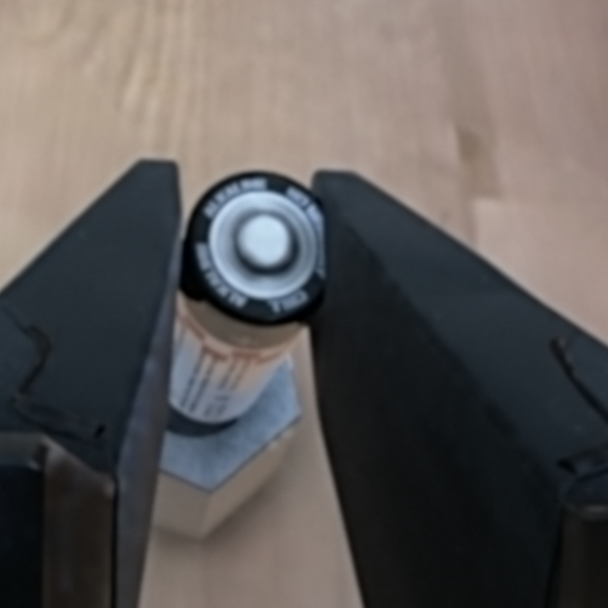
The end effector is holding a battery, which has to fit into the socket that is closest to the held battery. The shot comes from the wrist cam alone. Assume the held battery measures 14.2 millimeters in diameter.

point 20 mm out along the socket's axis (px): (201, 316)
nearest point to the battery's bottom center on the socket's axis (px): (195, 357)
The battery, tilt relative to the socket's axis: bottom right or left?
left
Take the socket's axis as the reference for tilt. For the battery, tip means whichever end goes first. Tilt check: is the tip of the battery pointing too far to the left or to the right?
left
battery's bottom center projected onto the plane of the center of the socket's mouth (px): (208, 374)
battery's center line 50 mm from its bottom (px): (265, 239)
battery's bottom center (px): (210, 362)
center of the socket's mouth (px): (193, 368)
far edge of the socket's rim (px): (204, 306)
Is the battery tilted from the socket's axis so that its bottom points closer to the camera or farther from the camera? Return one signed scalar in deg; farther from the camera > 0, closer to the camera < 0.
4
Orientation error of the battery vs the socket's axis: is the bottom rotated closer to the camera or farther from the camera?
farther
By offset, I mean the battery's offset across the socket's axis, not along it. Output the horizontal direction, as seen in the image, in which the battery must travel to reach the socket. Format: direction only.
left
